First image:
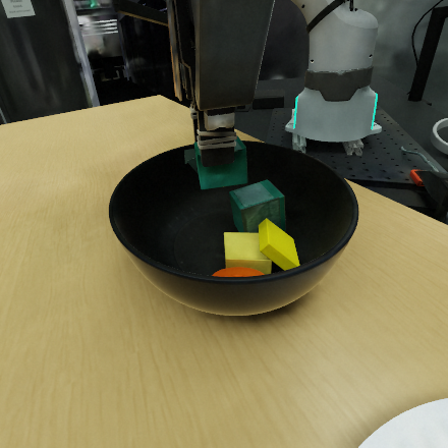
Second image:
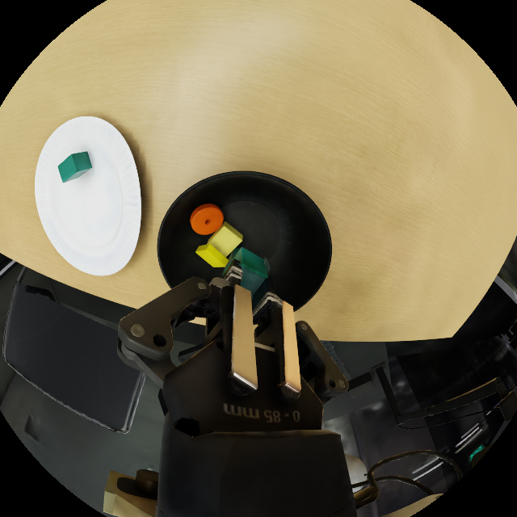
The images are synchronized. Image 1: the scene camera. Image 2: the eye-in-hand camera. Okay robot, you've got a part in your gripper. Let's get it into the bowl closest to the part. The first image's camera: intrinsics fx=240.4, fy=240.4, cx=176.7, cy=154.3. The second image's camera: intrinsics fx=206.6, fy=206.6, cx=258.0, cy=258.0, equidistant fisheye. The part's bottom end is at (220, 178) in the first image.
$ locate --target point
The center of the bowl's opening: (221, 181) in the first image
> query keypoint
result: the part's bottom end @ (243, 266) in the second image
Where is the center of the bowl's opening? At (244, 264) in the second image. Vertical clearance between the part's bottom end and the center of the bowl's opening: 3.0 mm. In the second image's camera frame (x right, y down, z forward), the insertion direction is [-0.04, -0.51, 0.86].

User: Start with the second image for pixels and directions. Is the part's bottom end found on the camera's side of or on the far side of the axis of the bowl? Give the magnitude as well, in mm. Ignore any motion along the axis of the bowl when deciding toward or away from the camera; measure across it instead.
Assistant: camera's side, 0.5 mm
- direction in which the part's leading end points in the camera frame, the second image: [-0.08, -0.50, 0.86]
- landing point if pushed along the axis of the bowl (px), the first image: (220, 182)
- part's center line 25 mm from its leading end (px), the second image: (244, 282)
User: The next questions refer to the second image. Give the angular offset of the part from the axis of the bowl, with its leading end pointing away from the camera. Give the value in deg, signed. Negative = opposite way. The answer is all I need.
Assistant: 1
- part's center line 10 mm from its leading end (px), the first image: (219, 167)
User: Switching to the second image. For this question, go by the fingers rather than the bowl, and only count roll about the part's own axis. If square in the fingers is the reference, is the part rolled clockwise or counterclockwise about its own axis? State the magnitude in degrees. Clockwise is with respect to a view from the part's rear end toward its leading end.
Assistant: clockwise, 3 degrees
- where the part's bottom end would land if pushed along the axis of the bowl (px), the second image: (243, 264)
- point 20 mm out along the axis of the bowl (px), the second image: (243, 277)
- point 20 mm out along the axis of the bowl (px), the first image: (219, 158)
